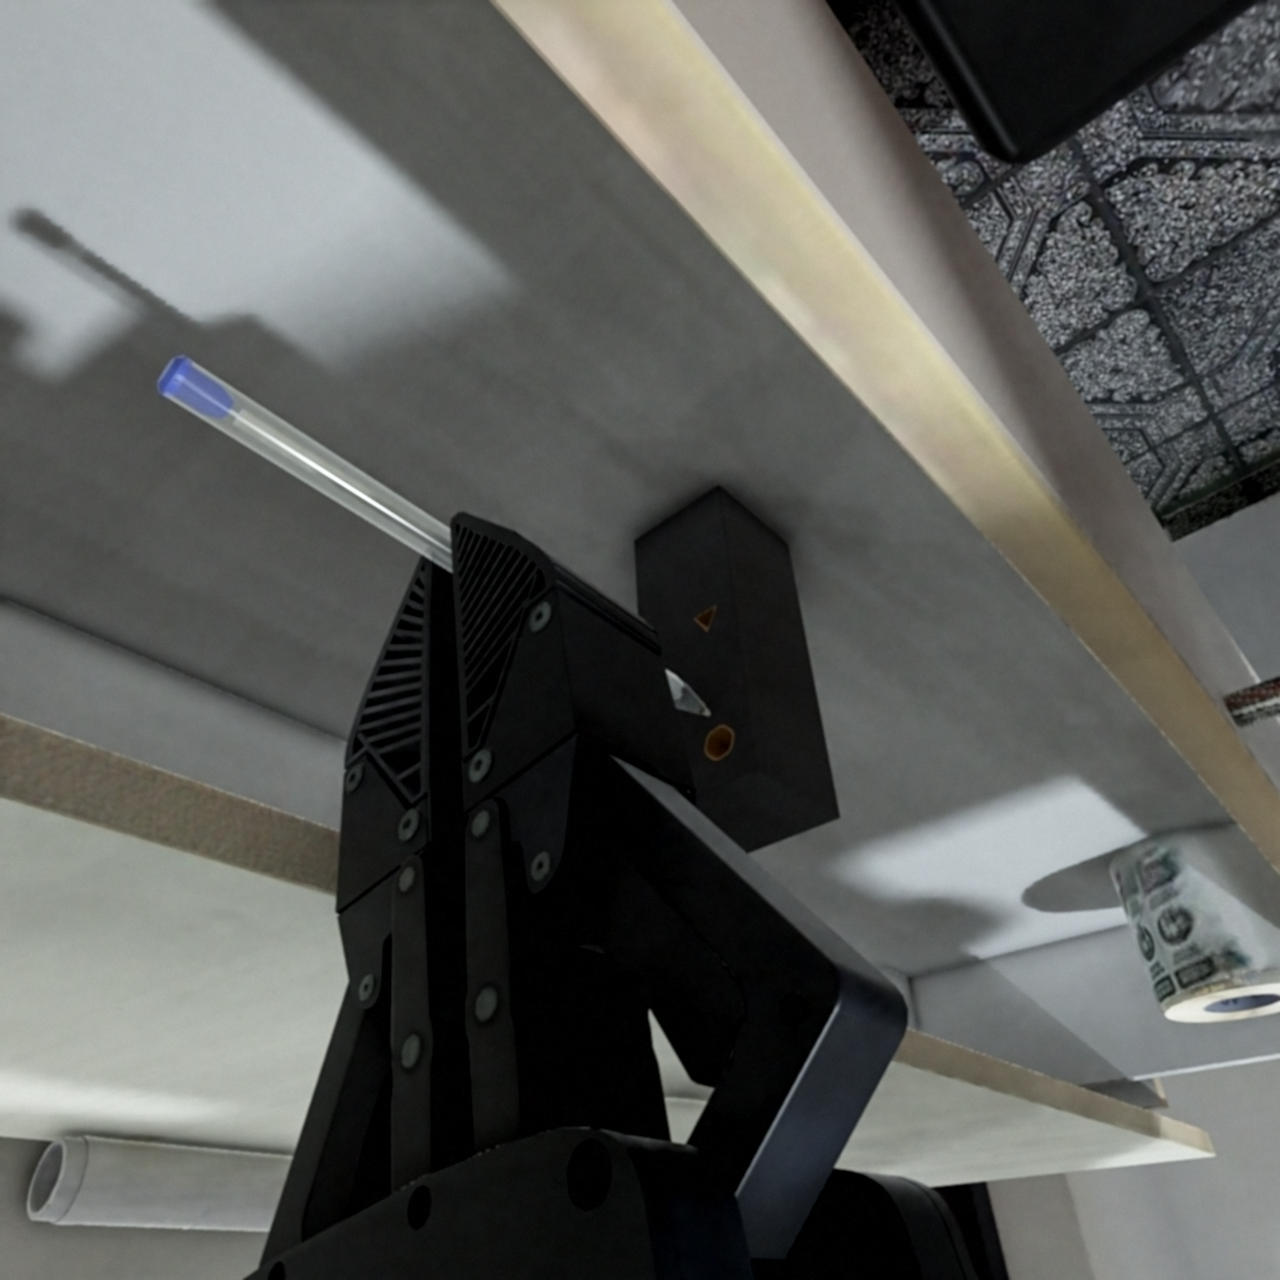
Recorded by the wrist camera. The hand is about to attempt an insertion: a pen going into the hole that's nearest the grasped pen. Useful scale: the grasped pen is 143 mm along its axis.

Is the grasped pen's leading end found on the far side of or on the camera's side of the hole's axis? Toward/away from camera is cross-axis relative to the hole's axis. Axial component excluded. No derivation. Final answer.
Camera's side
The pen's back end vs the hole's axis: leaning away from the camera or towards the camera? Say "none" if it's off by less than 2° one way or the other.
none
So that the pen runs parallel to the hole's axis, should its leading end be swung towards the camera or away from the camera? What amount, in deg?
1.5° away
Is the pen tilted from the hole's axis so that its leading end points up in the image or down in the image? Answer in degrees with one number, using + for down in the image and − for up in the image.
+0.8
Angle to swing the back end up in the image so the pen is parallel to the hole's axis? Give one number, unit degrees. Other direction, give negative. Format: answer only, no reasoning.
-0.8
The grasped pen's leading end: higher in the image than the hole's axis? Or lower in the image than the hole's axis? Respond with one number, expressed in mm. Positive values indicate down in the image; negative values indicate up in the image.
-5.1
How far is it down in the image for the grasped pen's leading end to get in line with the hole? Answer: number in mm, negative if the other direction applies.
+5.1
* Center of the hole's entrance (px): (719, 742)
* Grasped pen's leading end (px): (708, 714)
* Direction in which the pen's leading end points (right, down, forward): [0.68, 0.45, 0.59]
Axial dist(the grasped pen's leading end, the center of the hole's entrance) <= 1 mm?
No
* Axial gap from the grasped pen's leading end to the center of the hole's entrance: 14.2 mm
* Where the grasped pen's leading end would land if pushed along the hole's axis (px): (741, 734)
